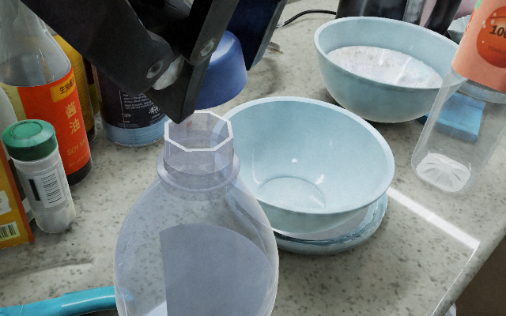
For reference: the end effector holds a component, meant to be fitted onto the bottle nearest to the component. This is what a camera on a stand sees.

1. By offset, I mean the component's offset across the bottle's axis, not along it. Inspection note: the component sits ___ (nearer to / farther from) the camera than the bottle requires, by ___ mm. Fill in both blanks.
Farther from, 10.8 mm
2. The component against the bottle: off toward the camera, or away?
away
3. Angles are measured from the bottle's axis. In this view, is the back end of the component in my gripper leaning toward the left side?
Yes
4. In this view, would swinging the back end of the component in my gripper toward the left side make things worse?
Yes
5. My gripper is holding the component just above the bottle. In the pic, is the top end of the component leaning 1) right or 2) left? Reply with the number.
2
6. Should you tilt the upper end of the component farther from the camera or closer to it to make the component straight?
farther
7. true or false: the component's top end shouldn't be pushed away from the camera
false
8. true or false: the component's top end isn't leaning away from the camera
true
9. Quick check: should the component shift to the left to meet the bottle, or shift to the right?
It should shift to the left.
